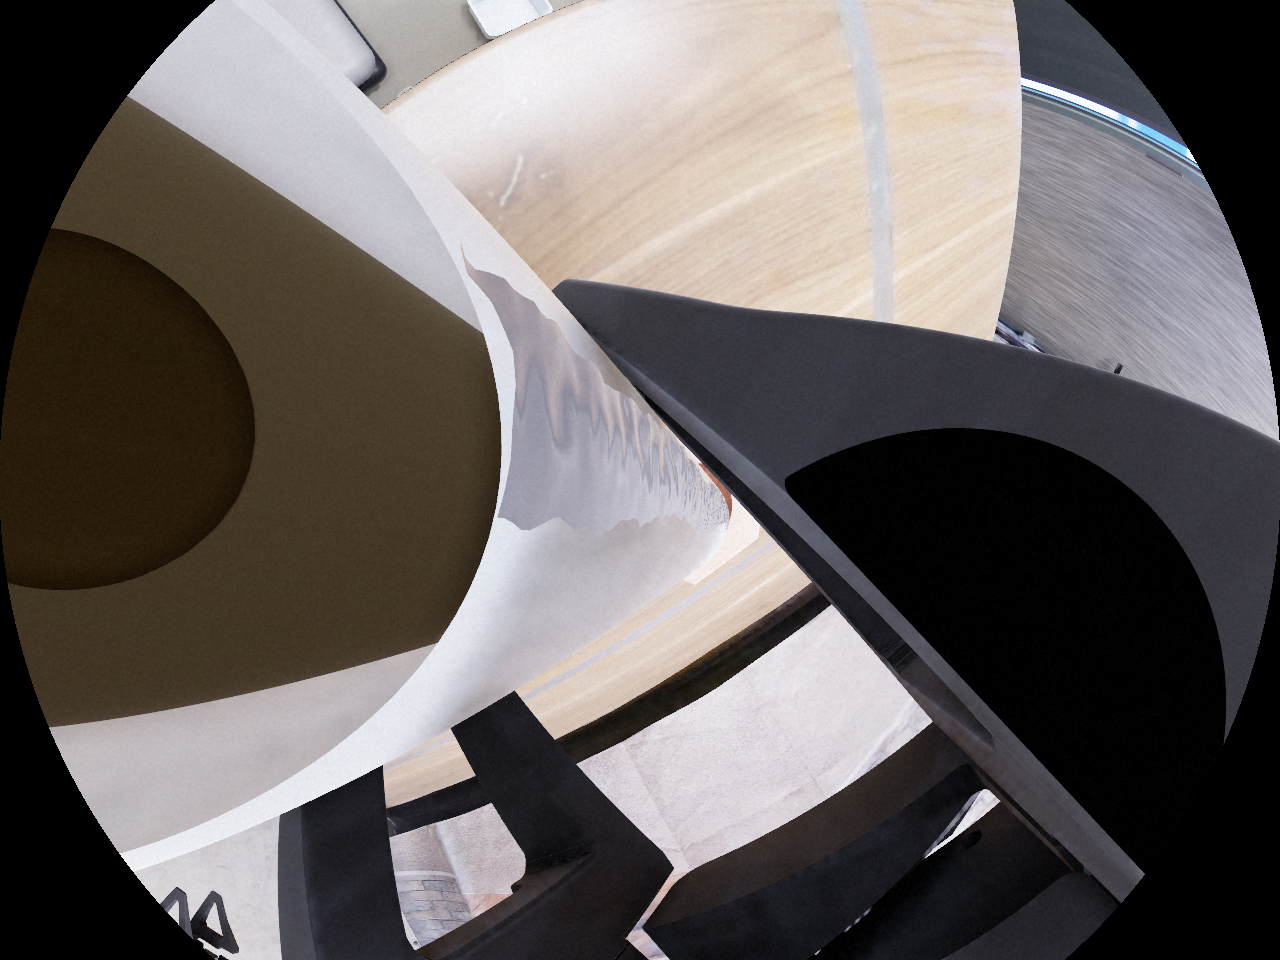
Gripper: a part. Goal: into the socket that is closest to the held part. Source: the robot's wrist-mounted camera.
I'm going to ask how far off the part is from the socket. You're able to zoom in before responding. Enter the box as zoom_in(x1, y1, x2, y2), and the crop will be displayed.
zoom_in(410, 350, 830, 770)
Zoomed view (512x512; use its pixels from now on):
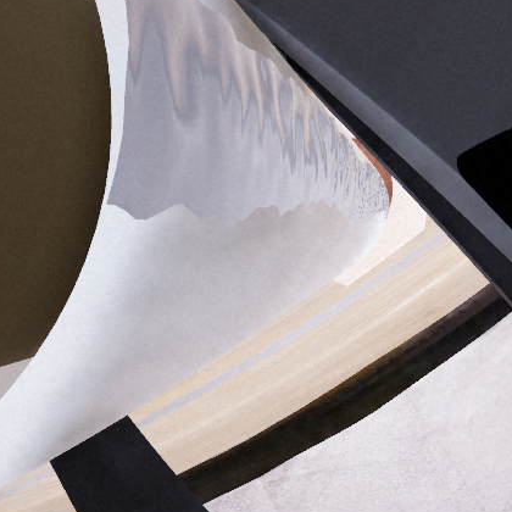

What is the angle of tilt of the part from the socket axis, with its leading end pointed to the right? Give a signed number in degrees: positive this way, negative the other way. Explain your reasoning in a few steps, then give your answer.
Leading end at (324, 207)
50 mm back along its center line: (294, 203)
If it were straight, that would be at (288, 223)
The difference has a component of 5.7 px to the right
At about 3.56 px/mm, that's 5.7 / 3.56 = 1.6 mm
Its rear end leans asin(1.6 / 50) = 2° that way, so its leading end points to the left
Answer: -2

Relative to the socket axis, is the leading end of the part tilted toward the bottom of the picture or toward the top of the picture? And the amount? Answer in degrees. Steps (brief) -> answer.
Leading end at (324, 207)
50 mm back along its center line: (294, 203)
If it were straight, that would be at (288, 223)
The difference has a component of 19.6 px toward the top of the picture
At about 3.67 px/mm, that's 19.6 / 3.67 = 5.3 mm
Its rear end leans asin(5.3 / 50) = 6° that way, so its leading end points toward the bottom of the picture
Answer: down, 6°

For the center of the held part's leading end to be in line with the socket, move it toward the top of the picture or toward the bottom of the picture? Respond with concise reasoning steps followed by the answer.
Leading end at (324, 207), socket at (334, 191)
Gap along the axis ≈ 28.2 mm
Pushed straight in, it lands at (338, 201)
Its miss has a component of 9.9 px toward the bottom of the picture
Scale that way ≈ 2.42 px/mm
Offset = 9.9 / 2.42 = 4.1 mm
Answer: up
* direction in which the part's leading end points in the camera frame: [0.25, 0.11, 0.96]
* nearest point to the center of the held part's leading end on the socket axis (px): (320, 196)
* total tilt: 6°
